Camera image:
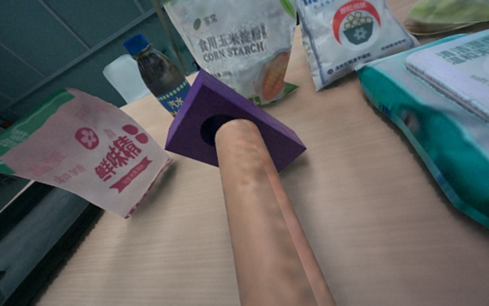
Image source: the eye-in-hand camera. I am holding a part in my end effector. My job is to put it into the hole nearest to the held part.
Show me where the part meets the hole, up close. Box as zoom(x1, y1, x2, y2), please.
zoom(100, 10, 380, 290)
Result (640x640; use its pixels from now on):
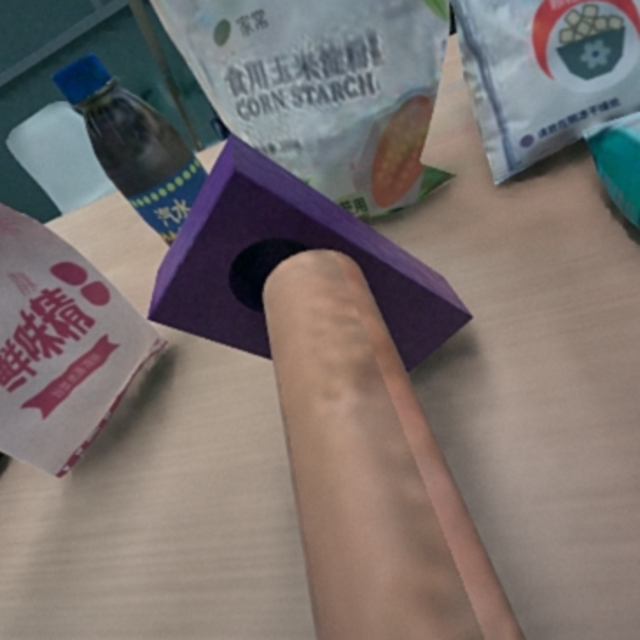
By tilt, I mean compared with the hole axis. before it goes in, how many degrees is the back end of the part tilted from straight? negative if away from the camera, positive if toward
-4°
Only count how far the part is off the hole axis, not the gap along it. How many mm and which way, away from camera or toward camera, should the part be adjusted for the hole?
6.8 mm away from the camera.
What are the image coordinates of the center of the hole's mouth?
x=276, y=279
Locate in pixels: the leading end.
x=313, y=289
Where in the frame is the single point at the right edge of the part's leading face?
x=362, y=278
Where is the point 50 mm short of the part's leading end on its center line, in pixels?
x=365, y=464
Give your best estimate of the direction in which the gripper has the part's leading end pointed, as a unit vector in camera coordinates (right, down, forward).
[-0.23, -0.73, 0.64]
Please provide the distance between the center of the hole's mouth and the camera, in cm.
12.0 cm
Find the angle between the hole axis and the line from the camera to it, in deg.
36°
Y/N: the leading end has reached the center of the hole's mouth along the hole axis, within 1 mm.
No
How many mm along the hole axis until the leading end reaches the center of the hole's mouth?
17.8 mm
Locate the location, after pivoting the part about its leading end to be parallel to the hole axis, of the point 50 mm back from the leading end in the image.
x=362, y=456
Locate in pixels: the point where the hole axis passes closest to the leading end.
x=283, y=315
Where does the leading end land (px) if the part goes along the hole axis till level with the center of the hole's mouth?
x=303, y=255
